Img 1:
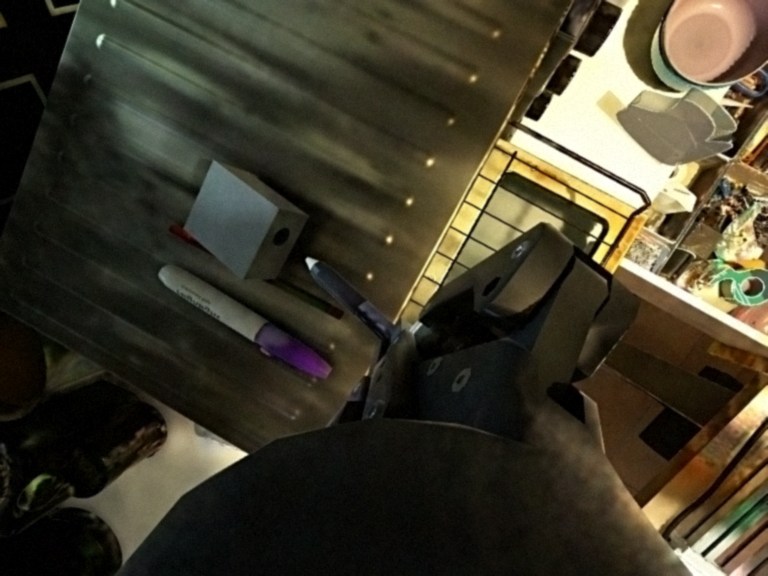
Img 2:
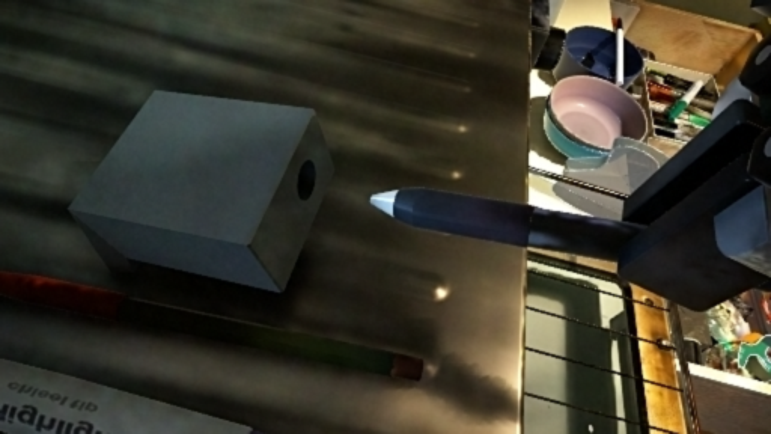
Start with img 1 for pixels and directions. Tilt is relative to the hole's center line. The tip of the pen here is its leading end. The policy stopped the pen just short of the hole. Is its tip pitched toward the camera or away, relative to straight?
Its tip is pitched away from the camera.
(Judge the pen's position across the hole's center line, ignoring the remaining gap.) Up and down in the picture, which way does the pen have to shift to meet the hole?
Up
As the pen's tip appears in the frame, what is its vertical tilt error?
Tip tilted up
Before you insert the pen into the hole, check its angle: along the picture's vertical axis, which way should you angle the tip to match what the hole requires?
Down
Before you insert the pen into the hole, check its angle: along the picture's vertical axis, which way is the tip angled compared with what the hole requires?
Up
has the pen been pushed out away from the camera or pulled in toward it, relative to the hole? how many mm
pushed out away from the camera, 2.2 mm
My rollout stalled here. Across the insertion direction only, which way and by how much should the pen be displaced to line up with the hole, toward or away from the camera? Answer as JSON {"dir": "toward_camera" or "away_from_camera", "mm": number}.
{"dir": "toward_camera", "mm": 2.2}
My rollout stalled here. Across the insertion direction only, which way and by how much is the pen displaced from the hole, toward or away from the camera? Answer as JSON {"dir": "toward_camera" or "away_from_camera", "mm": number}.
{"dir": "away_from_camera", "mm": 2.2}
